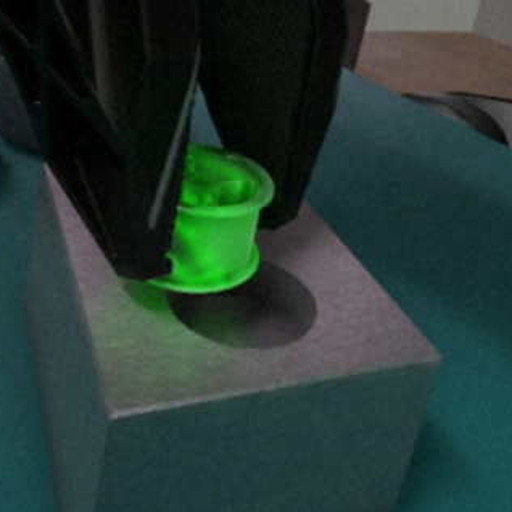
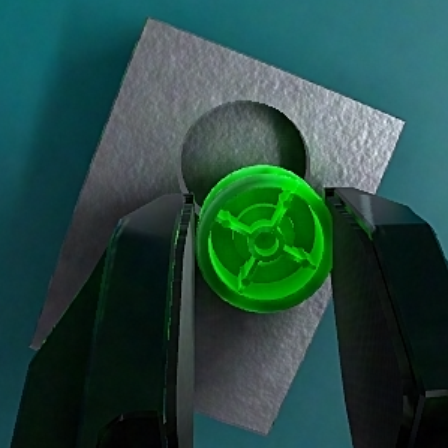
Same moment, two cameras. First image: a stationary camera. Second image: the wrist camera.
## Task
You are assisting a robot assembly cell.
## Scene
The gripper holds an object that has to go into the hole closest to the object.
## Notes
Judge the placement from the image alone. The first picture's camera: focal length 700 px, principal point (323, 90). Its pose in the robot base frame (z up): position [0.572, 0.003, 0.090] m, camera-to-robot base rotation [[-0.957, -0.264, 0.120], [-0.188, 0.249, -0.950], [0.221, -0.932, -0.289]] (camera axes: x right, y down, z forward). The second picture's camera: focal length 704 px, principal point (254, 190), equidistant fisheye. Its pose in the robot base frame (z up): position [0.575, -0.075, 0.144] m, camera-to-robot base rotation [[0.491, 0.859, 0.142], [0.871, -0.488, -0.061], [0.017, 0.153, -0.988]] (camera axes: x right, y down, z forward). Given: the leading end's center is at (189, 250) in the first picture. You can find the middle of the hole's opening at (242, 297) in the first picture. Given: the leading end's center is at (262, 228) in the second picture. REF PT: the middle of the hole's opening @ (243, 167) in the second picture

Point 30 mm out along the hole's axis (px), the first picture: (286, 101)
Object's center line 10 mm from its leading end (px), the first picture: (200, 190)
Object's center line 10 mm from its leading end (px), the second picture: (265, 241)
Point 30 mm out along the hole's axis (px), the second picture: (244, 198)
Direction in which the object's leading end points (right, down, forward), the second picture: [-0.04, -0.14, 0.99]
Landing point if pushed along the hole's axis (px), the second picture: (261, 224)
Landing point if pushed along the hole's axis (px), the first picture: (185, 270)
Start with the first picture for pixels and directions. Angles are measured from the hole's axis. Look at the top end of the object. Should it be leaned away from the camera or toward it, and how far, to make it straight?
Away from the camera, 2 degrees
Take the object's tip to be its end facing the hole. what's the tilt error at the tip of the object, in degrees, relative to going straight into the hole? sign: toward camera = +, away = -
-2°
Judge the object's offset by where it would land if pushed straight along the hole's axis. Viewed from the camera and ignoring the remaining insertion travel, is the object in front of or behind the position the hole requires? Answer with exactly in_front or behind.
behind
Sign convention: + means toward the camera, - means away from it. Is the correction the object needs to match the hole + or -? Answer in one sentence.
The correction is +.
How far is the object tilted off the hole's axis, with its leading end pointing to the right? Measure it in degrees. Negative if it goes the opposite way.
0
